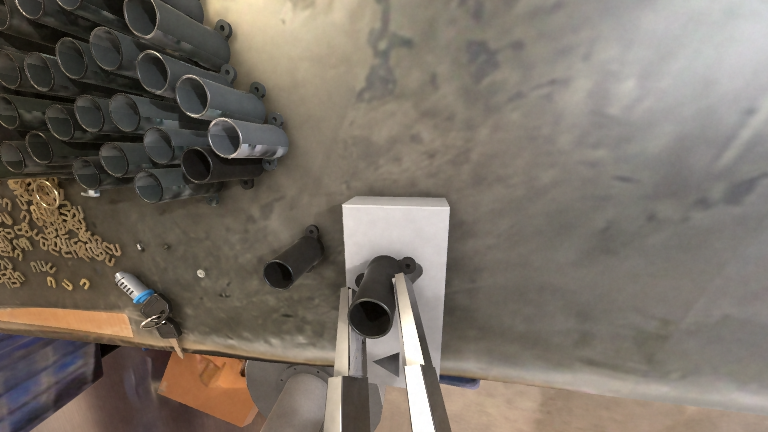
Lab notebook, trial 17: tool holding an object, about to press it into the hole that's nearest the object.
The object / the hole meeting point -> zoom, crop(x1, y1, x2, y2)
crop(320, 230, 450, 360)
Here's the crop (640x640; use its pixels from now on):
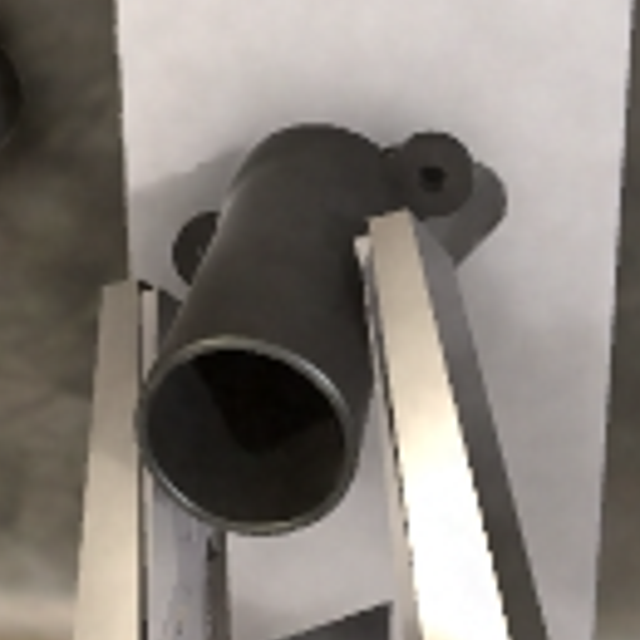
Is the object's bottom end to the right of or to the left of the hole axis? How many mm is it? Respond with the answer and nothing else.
4.1 mm left
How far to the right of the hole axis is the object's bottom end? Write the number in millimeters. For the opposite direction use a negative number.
-4.1
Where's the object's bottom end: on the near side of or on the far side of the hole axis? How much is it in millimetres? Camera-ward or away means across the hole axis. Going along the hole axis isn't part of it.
4.0 mm to the near side
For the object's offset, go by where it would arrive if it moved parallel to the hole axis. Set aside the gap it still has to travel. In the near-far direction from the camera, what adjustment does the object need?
Move it farther from the camera.
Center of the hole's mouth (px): (344,243)
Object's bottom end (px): (321,208)
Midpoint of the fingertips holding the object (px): (280,281)
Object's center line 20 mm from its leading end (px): (293,293)
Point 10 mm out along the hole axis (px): (332,284)
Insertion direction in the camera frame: [0.16, -0.25, 0.95]
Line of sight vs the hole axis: 30.7°
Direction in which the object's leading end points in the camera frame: [0.17, -0.25, 0.95]
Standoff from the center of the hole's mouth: 0.5 mm
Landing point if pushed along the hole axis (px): (322,207)
